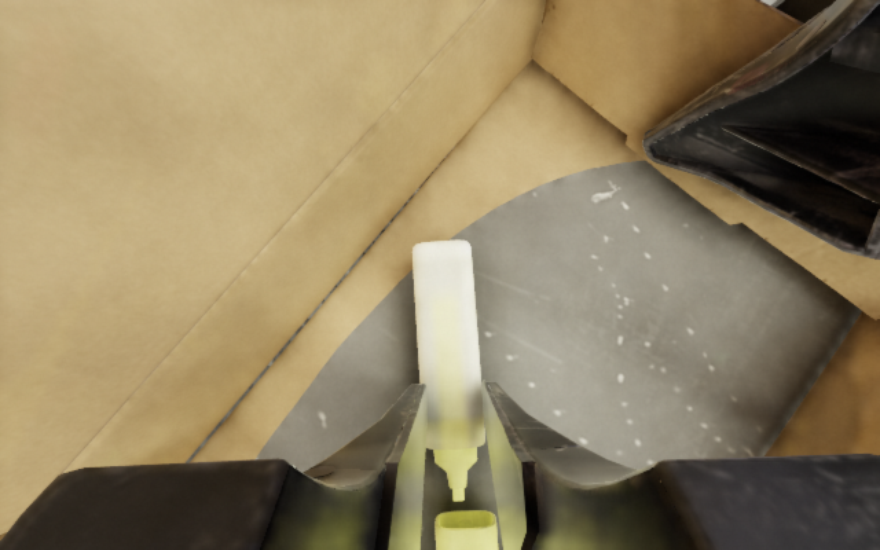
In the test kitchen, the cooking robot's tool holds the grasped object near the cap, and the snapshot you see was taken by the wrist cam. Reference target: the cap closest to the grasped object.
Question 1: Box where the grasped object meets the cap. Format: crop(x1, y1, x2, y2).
crop(370, 370, 550, 550)
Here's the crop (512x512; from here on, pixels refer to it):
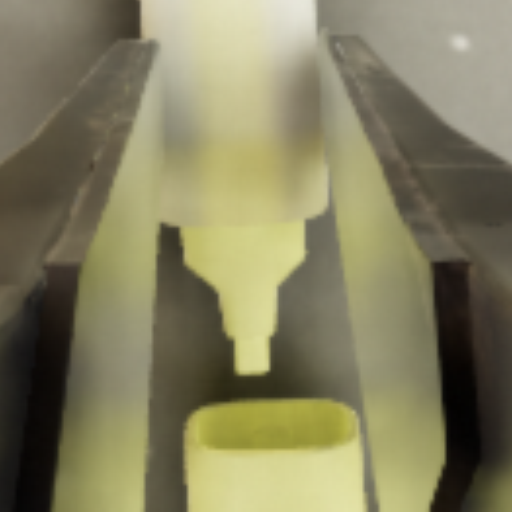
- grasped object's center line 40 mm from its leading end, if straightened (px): (234, 65)

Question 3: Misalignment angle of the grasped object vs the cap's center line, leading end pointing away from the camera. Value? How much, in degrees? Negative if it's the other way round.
9
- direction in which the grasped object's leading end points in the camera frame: [0.07, 1.00, -0.01]
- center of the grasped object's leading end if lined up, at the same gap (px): (267, 362)
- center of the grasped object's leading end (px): (252, 370)
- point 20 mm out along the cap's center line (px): (261, 269)
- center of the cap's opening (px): (271, 425)
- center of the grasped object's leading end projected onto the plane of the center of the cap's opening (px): (256, 433)
